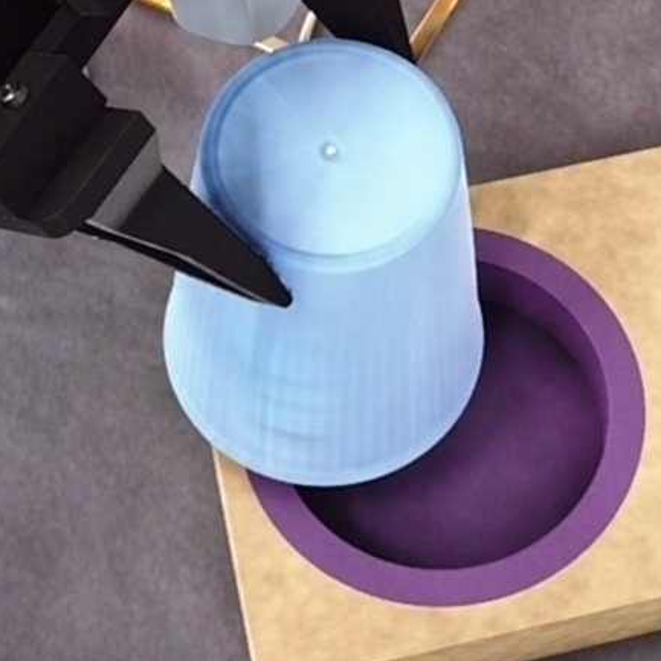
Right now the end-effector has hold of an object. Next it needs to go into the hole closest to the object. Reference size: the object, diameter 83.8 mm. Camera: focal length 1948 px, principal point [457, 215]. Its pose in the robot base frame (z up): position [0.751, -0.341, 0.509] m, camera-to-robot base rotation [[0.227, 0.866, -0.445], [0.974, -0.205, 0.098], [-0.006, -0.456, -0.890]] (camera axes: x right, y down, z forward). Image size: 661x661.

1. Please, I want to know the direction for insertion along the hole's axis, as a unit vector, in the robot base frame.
[0.00, 0.00, -1.00]
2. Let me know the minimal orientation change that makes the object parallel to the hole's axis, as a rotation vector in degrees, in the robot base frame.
[4, -3, 0]
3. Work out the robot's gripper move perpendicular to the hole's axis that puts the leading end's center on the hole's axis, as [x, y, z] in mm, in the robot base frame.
[25.6, 25.8, 0.0]
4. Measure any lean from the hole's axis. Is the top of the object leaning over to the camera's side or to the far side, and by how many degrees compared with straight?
To the camera's side, 2.4 degrees.
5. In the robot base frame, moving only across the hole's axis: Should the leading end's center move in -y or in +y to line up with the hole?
+y
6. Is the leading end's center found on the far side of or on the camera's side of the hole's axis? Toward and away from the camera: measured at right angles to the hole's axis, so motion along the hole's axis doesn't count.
Far side
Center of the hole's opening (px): [441, 407]
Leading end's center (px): [324, 334]
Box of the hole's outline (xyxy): [275, 256, 609, 569]
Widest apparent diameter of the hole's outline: 334 px
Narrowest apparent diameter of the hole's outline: 311 px
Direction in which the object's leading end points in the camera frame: [-0.07, 0.42, 0.90]
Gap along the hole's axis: 4.0 mm
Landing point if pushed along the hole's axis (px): [325, 340]
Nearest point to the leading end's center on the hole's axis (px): [441, 401]
